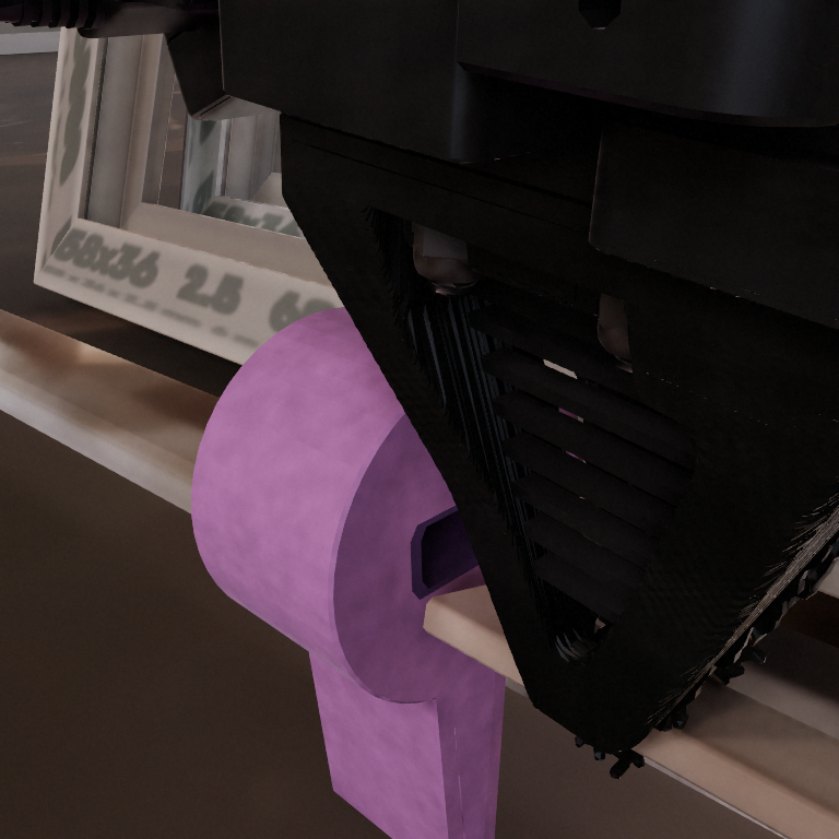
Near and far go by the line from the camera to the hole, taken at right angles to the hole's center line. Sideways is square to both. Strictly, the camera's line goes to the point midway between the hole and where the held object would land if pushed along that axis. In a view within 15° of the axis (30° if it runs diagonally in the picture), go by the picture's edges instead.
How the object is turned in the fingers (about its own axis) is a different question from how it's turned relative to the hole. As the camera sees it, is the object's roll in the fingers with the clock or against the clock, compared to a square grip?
with the clock
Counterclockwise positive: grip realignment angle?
+15.9°
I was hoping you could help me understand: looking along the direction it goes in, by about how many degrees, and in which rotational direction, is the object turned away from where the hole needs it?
15.2° clockwise
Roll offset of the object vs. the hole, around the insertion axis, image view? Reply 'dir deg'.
cw 15.2
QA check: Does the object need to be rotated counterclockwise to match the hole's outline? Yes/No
Yes
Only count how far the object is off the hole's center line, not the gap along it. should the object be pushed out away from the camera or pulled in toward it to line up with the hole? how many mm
pushed out away from the camera, 4.1 mm
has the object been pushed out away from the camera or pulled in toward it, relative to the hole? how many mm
pulled in toward the camera, 4.1 mm
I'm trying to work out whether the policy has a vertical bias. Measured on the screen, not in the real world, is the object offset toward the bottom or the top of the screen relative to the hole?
Bottom
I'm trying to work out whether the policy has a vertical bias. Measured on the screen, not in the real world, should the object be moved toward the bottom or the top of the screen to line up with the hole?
Top
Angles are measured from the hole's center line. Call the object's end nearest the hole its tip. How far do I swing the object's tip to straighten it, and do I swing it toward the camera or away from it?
3.7°, toward the camera
